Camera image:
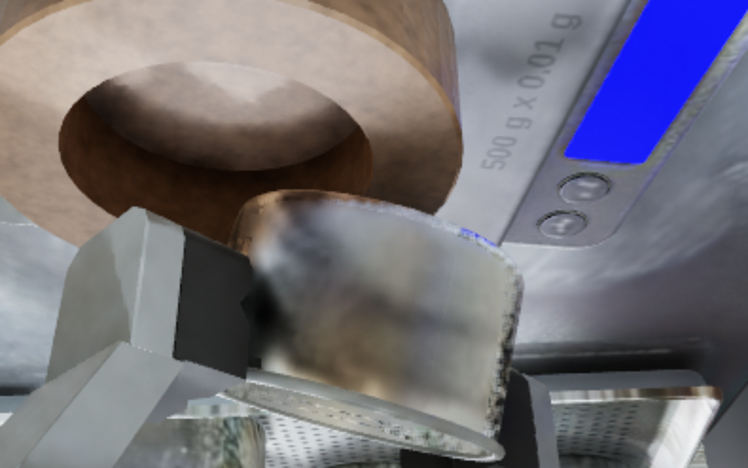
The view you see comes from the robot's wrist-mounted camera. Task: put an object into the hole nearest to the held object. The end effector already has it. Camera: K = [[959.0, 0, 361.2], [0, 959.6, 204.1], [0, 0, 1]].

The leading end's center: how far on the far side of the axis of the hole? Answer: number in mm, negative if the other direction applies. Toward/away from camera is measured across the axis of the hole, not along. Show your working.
Leading end at (382, 242), hole at (218, 166)
Gap along the axis ≈ 10.6 mm
Pushed straight in, it lands at (381, 177)
Its miss has a component of 4.9 px to the far side
Scale that way ≈ 4.14 px/mm
Offset = 4.9 / 4.14 = 1.2 mm
Answer: 1.2
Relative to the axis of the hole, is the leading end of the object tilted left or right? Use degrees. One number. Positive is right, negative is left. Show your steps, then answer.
Leading end at (382, 242)
20 mm back along its center line: (345, 388)
If it were straight, that would be at (384, 382)
The difference has a component of 36.3 px left
At about 7.94 px/mm, that's 36.3 / 7.94 = 4.6 mm
Its rear end leans asin(4.6 / 20) = 13° that way, so its leading end points right
Answer: 13
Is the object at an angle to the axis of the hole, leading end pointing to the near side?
yes
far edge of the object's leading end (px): (378, 276)
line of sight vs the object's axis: 74°
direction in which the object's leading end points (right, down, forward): [0.25, -0.92, 0.30]
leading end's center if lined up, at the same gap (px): (212, 231)
